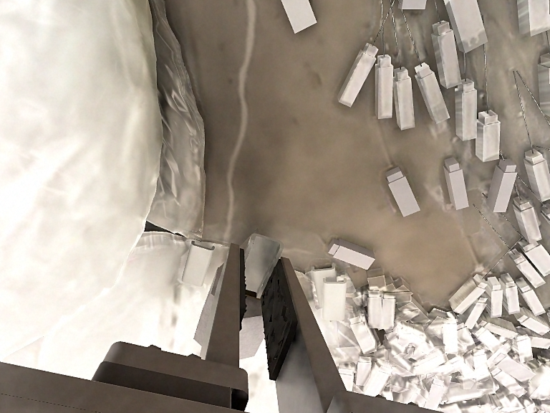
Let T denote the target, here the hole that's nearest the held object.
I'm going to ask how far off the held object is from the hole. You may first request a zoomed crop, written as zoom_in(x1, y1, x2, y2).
zoom_in(190, 210, 300, 320)
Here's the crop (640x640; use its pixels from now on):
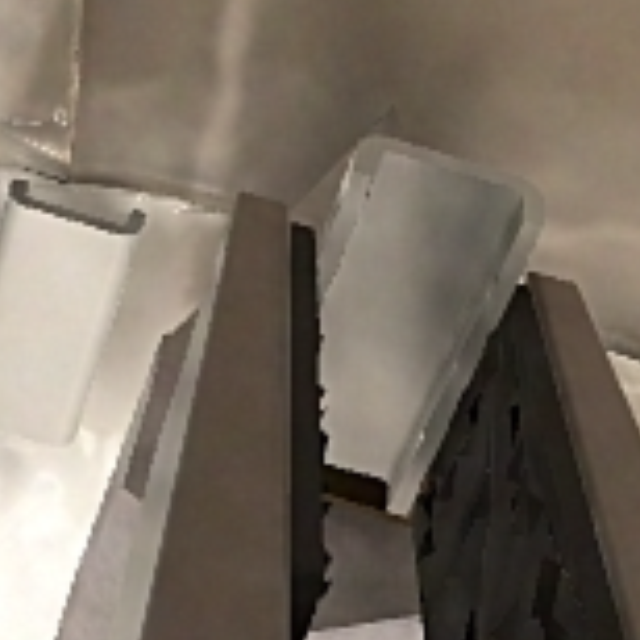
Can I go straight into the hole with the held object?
Not yet. Turn the held object 3° clockwise, as seen from its rear end. Shift the held object 4.0 mm away from the camera. Then push it straight in.
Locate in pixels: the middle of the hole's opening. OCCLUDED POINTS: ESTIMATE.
[328, 463]
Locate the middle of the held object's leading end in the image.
[322, 470]
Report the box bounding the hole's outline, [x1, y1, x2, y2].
[227, 413, 422, 521]
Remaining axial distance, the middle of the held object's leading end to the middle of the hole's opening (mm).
2.8 mm
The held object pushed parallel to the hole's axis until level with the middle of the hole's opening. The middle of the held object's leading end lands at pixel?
[312, 494]
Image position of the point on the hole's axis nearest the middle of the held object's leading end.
[339, 439]
